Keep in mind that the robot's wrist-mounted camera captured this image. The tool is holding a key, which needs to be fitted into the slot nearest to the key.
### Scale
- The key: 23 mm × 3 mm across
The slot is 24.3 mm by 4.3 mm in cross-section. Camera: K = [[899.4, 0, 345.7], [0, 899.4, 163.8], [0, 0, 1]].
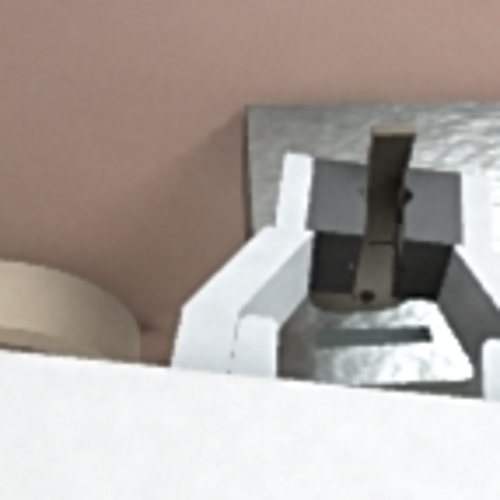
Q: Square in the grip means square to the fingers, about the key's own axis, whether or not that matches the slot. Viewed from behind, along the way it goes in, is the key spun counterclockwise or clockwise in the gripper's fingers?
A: counterclockwise

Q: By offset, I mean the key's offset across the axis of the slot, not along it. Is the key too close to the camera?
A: No.

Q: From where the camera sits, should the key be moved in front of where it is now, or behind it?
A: in front

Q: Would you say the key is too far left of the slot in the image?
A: Yes

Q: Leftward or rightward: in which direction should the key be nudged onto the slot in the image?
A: Rightward
